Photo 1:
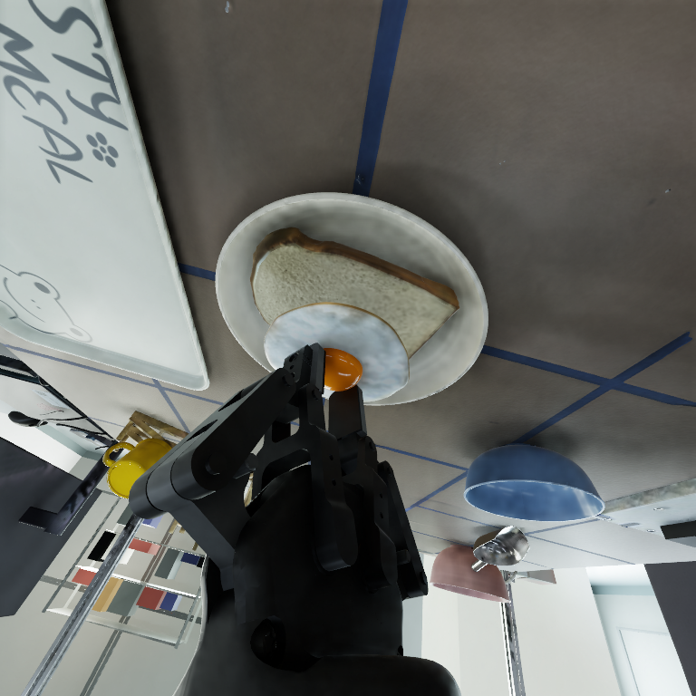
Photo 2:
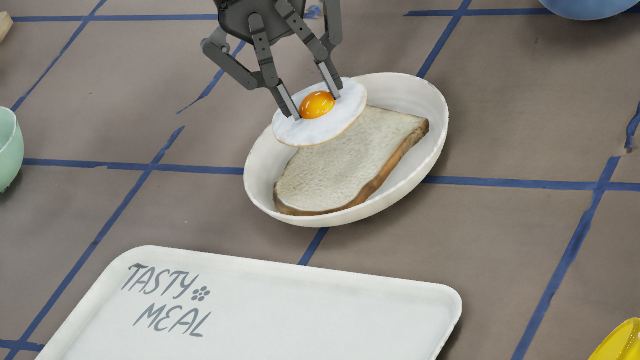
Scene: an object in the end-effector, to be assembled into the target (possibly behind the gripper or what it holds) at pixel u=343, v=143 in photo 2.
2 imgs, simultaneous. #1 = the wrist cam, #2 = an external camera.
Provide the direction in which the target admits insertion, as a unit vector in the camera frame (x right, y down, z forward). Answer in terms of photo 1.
[0.20, -0.73, 0.65]
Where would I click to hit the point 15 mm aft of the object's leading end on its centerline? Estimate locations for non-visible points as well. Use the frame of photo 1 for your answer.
(331, 376)
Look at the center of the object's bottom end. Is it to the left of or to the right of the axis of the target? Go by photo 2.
Left
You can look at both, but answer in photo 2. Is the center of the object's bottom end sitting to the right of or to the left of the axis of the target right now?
Left
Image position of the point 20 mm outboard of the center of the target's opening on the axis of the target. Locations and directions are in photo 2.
(336, 126)
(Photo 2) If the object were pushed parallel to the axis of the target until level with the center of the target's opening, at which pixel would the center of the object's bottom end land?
(334, 142)
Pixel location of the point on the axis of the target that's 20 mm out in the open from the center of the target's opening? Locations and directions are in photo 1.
(337, 353)
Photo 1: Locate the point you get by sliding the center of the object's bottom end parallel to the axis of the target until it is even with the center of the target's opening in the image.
(347, 323)
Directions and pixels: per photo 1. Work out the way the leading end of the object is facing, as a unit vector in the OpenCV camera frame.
[0.19, -0.72, 0.67]
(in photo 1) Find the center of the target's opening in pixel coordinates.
(343, 333)
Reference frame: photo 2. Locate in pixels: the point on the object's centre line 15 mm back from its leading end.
(315, 101)
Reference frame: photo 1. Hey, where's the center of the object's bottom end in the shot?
(337, 358)
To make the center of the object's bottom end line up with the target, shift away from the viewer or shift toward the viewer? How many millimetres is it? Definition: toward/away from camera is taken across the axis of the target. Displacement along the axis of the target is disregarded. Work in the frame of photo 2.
Toward, 8.2 mm
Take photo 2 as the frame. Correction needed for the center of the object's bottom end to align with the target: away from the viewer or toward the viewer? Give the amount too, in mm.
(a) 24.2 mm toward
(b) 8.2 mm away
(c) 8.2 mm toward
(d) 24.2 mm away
c
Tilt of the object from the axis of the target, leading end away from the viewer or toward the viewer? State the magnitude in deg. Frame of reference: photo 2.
Toward, 1°
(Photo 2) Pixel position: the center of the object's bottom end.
(321, 114)
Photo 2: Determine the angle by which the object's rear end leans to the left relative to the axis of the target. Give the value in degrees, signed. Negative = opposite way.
+1
